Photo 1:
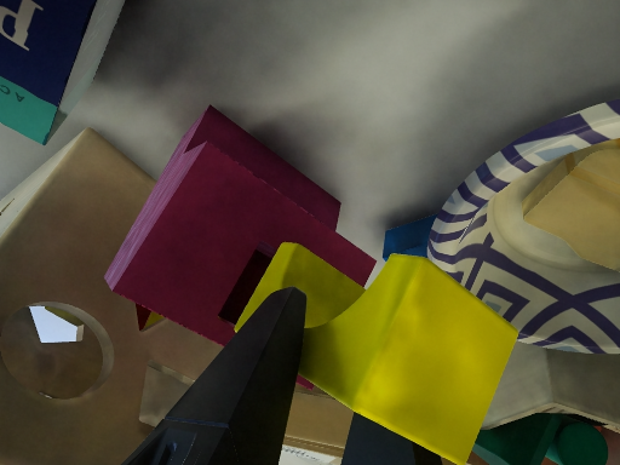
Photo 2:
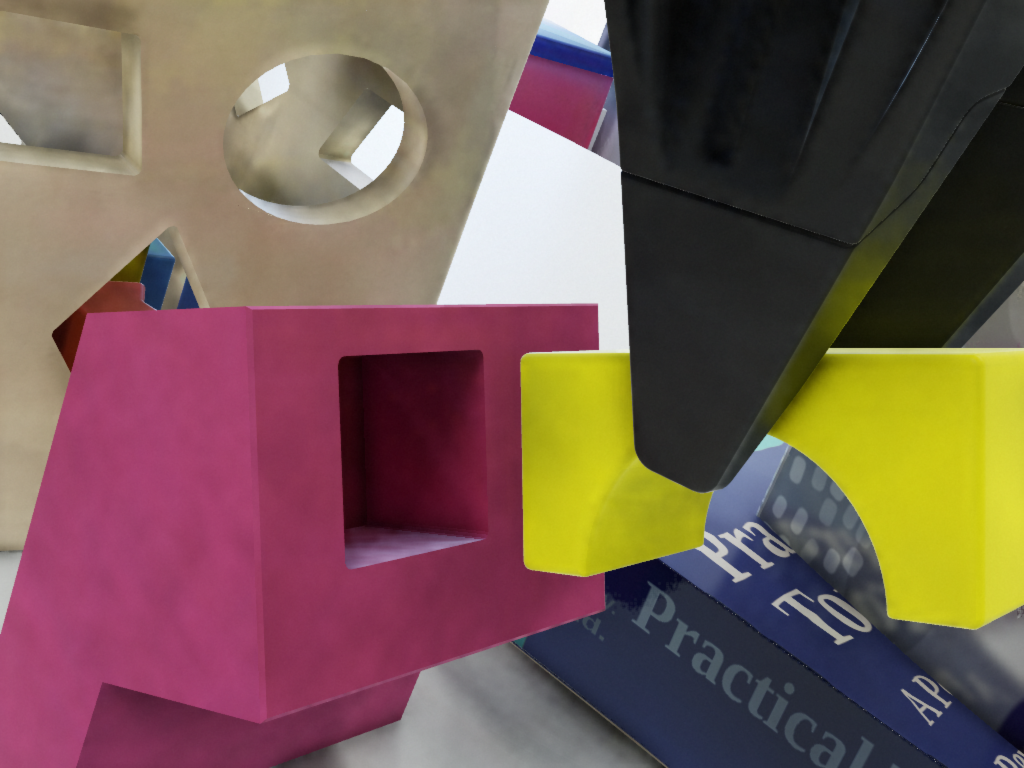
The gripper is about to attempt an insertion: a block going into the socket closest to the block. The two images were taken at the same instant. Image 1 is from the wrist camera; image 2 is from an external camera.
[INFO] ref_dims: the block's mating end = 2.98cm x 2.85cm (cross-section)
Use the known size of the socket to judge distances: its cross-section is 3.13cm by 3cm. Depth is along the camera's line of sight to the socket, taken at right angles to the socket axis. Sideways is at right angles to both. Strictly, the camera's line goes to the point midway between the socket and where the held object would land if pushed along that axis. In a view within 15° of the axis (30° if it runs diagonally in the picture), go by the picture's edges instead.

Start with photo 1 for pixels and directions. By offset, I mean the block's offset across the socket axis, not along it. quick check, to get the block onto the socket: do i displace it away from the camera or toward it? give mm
away from the camera, 5.2 mm
